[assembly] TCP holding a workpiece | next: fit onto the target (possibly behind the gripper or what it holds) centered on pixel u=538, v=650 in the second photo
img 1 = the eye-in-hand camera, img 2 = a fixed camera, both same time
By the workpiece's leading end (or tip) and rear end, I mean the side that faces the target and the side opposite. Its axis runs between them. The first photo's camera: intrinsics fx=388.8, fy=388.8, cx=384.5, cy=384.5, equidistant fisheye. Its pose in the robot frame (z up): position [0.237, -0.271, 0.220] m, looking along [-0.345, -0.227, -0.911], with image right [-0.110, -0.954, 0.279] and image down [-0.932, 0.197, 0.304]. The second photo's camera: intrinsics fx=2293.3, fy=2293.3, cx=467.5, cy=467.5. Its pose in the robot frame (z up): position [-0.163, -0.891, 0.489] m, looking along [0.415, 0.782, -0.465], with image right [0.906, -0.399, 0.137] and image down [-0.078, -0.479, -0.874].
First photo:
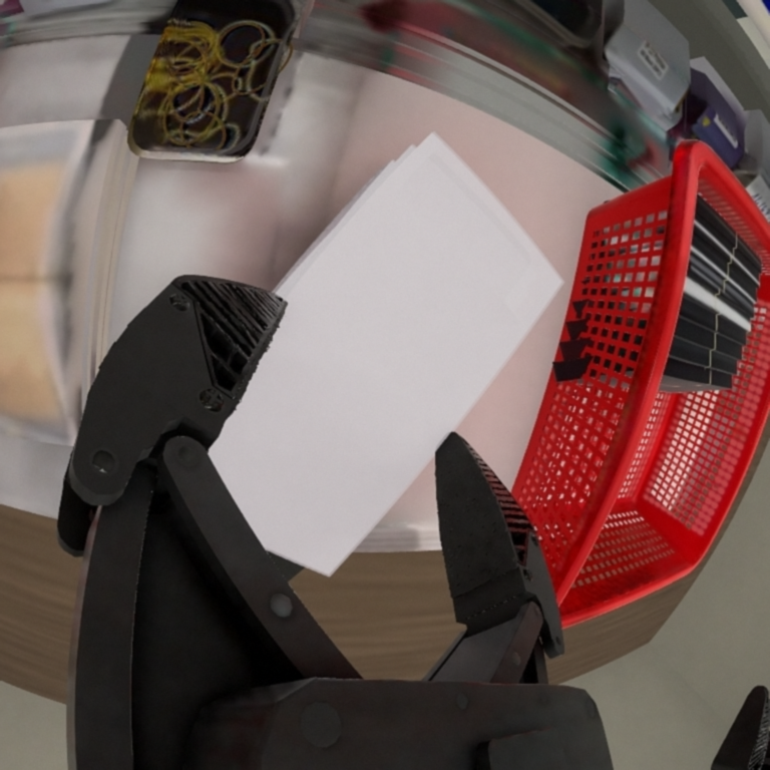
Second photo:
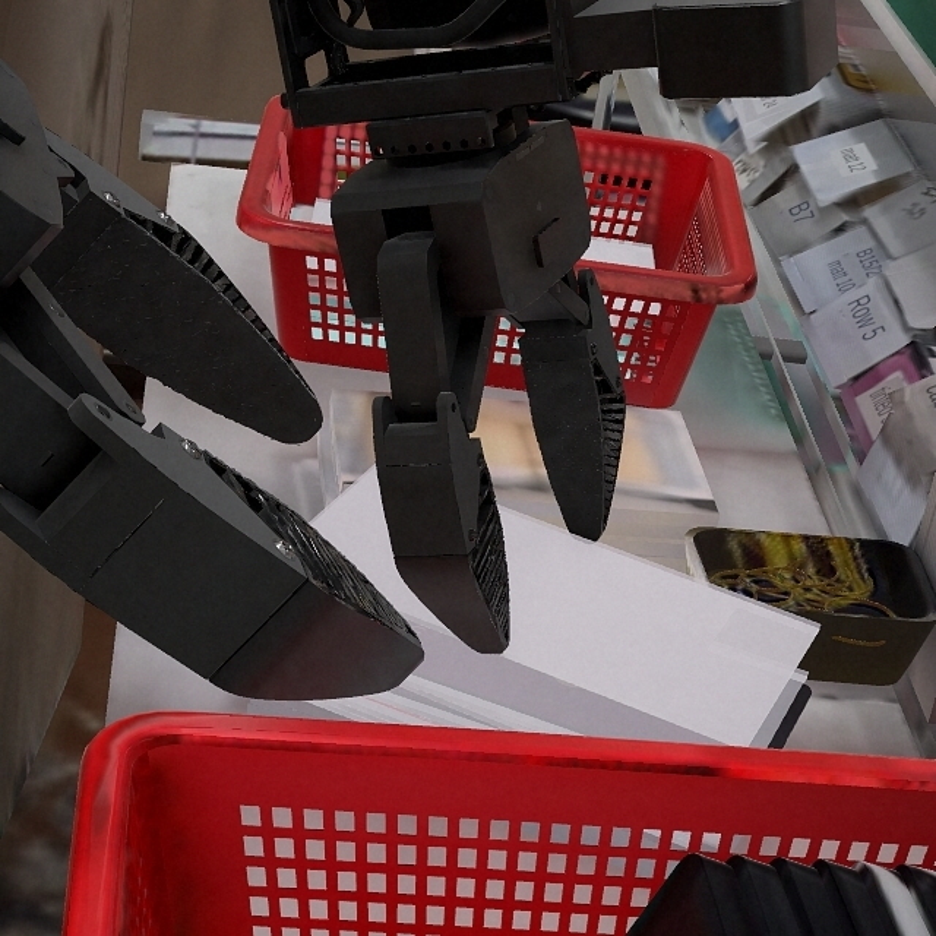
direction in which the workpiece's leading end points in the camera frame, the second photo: [-0.17, 0.86, 0.48]
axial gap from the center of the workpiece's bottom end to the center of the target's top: 2.15 cm
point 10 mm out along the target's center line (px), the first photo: (368, 368)
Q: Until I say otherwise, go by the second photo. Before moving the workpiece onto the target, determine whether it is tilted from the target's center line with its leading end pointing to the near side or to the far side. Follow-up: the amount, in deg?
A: far side, 1°
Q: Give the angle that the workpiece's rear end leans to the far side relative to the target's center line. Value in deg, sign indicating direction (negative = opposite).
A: -1
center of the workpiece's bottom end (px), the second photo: (547, 597)
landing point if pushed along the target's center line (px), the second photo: (538, 649)
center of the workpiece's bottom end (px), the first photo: (373, 376)
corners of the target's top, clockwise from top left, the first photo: (412, 142), (539, 275), (326, 543), (172, 463)
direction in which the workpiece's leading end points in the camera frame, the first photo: [-0.31, -0.28, 0.91]
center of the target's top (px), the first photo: (362, 362)
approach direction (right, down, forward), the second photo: [-0.14, 0.87, 0.47]
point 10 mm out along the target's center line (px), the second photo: (543, 626)
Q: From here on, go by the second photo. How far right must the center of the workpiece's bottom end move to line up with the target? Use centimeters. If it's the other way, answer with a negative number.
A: 0.03
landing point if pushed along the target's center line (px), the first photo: (360, 362)
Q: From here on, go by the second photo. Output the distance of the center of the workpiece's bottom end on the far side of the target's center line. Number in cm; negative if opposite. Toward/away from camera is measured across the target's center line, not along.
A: 0.09
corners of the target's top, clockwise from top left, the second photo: (258, 628), (366, 524), (810, 671), (740, 798)
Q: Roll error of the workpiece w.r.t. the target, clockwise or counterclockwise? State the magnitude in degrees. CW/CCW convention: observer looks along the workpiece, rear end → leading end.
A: clockwise, 1°
